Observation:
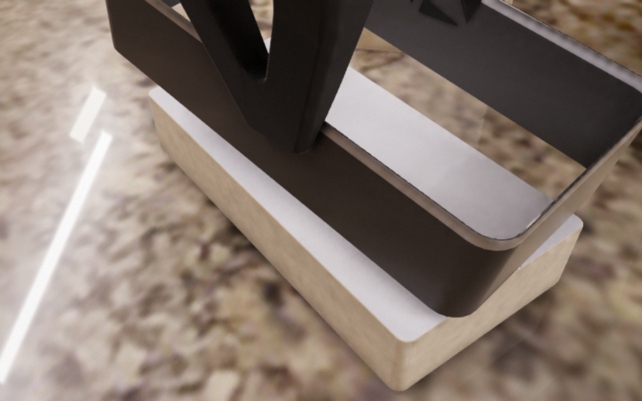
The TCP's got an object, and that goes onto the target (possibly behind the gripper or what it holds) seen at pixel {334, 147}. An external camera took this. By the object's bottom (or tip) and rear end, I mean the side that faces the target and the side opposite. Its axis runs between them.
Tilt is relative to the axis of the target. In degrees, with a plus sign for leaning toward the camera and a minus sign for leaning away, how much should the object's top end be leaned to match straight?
-7°

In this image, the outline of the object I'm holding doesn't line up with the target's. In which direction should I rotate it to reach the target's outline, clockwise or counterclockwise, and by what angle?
Clockwise, 9°.

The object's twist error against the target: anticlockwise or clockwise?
The twist error is anticlockwise.

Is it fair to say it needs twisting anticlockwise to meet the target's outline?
No

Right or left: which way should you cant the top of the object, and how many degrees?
Left, 7 degrees

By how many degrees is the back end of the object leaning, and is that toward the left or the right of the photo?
7°, toward the right.
